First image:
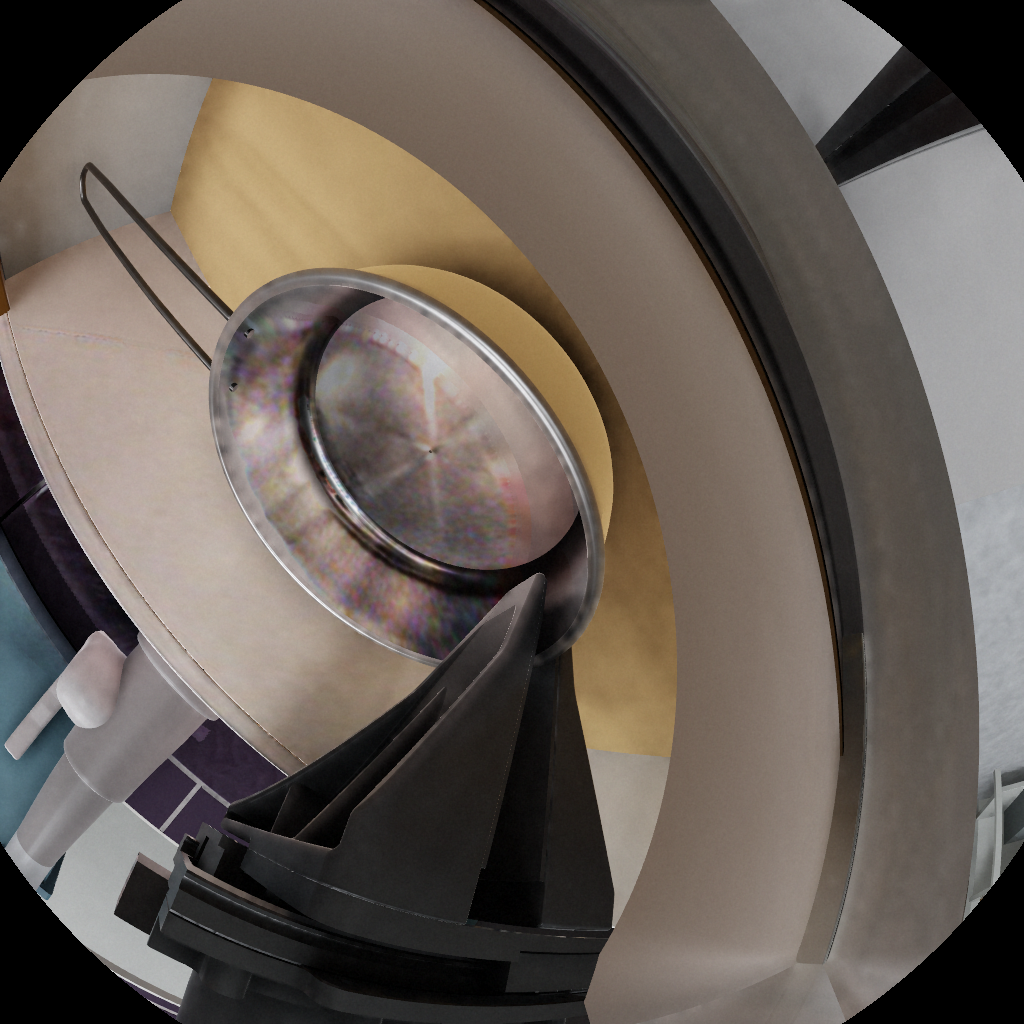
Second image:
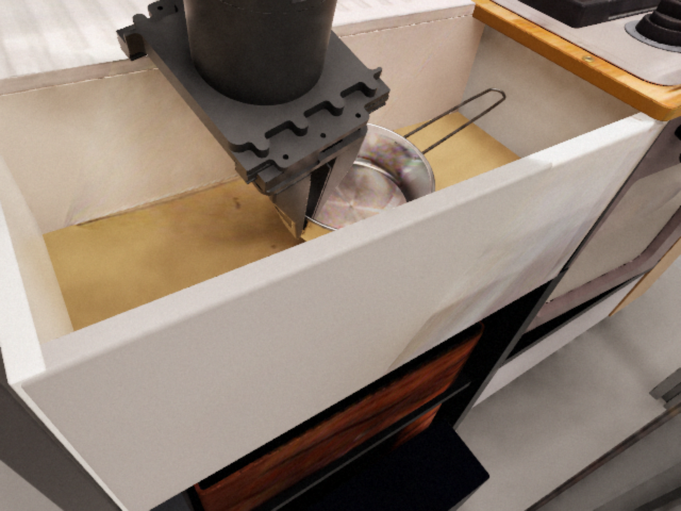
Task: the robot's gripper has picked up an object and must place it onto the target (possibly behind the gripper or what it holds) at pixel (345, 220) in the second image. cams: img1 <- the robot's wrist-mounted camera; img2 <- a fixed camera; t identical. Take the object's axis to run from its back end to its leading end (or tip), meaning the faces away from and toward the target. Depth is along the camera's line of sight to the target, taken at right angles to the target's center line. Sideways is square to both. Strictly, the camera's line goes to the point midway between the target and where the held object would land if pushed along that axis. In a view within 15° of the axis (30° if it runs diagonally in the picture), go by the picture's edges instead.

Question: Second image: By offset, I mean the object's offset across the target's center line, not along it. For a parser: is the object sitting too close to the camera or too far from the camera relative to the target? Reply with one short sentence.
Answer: It is too far from the camera.

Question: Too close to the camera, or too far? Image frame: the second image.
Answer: Too far.

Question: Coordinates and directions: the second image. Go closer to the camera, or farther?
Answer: Closer.

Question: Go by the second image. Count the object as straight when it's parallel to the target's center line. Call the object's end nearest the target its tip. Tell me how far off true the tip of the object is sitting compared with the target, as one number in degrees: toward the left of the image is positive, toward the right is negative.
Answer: 2°

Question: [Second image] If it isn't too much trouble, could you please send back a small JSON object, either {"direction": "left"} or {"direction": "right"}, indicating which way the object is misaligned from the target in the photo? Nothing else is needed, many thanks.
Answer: {"direction": "right"}

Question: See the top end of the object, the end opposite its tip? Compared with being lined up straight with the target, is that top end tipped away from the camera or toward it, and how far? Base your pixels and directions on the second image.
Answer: Toward the camera, 6 degrees.

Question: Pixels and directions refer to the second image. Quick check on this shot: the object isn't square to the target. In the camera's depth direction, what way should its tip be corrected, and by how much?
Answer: Toward the camera, 6°
